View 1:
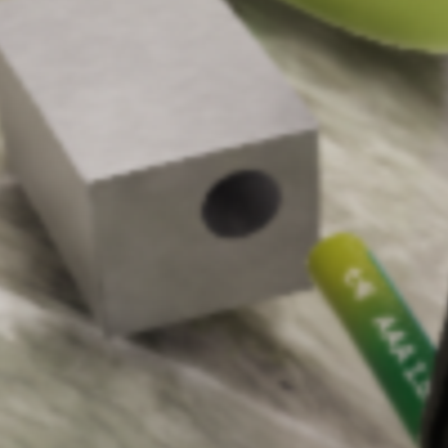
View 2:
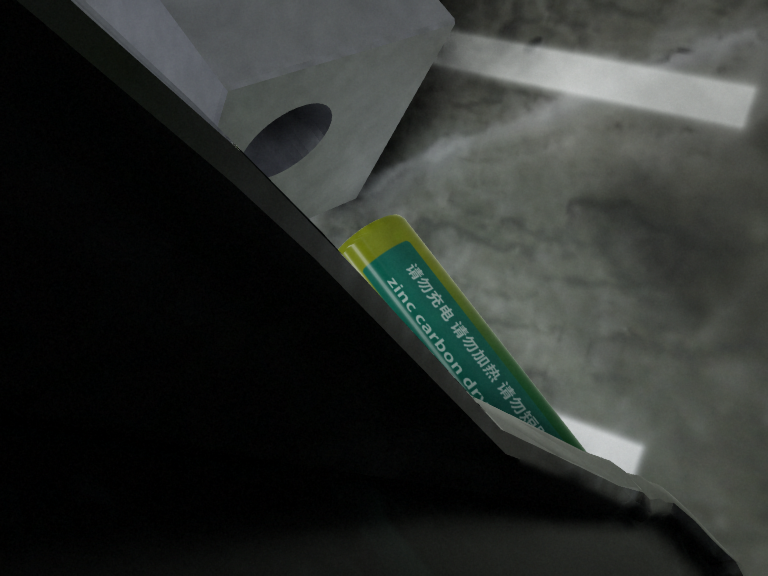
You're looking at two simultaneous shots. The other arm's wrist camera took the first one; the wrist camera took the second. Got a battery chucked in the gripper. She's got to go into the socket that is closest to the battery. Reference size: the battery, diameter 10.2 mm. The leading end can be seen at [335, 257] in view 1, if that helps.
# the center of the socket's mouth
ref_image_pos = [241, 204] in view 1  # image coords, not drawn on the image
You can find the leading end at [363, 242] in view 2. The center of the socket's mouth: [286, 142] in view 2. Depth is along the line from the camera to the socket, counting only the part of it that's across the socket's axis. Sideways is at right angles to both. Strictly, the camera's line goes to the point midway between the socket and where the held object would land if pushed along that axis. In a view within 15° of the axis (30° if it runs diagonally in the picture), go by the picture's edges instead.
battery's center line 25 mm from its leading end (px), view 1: [418, 384]
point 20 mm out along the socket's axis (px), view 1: [298, 296]
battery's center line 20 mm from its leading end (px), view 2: [475, 390]
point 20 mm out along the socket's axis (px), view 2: [380, 268]
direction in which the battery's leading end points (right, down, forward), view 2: [-0.58, -0.77, 0.25]
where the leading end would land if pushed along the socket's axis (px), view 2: [270, 117]
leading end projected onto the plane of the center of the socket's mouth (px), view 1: [279, 173]
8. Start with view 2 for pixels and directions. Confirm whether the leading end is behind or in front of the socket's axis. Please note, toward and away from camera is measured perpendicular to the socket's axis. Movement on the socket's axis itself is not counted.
in front
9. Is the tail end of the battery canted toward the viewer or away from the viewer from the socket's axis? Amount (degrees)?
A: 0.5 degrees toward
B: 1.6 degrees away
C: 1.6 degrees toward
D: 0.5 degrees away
C
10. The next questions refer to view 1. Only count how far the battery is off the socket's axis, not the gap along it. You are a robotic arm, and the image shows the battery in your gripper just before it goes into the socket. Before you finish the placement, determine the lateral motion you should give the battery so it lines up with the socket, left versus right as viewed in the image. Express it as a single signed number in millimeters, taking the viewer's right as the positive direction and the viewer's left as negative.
-7.9 mm
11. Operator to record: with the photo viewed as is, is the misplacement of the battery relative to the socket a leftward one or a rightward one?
Rightward
